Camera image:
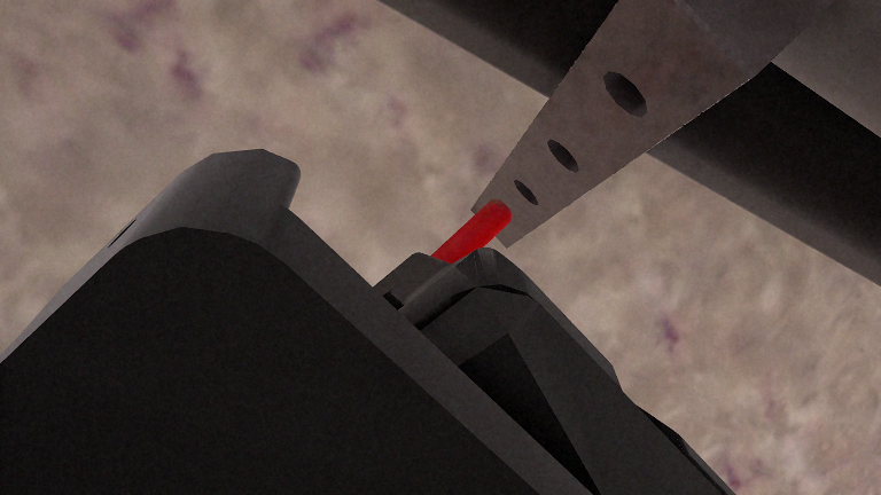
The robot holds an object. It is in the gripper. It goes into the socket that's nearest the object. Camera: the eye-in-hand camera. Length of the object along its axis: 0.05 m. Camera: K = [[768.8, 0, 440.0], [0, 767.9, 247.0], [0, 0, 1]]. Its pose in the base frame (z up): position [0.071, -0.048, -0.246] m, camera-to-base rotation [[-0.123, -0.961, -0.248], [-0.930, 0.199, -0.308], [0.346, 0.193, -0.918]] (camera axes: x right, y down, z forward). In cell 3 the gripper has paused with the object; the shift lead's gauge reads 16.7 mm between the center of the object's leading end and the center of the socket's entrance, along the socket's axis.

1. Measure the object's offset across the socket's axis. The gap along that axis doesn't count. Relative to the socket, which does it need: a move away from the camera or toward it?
away
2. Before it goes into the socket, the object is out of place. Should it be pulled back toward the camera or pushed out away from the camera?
Pushed out
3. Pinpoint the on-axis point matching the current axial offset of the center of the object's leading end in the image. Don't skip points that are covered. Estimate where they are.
(505,208)
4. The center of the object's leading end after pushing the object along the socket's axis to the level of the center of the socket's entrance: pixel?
(564,152)
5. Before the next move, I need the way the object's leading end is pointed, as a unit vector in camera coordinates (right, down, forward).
[0.73, -0.67, 0.15]
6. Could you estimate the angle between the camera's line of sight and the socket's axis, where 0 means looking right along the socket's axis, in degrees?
71
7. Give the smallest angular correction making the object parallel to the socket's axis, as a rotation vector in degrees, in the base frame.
[-1, 0, 0]
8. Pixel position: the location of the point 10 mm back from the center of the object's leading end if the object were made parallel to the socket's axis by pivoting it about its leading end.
(470,238)
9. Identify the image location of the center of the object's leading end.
(506,205)
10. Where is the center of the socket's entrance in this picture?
(563,156)
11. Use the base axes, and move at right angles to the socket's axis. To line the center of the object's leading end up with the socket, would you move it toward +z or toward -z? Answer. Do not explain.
-z
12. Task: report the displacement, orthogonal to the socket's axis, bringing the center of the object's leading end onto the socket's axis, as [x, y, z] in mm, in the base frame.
[-1.0, -0.6, -1.8]
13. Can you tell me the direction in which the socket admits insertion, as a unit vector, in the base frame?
[0.52, -0.85, 0.00]
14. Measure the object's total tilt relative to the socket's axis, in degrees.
1
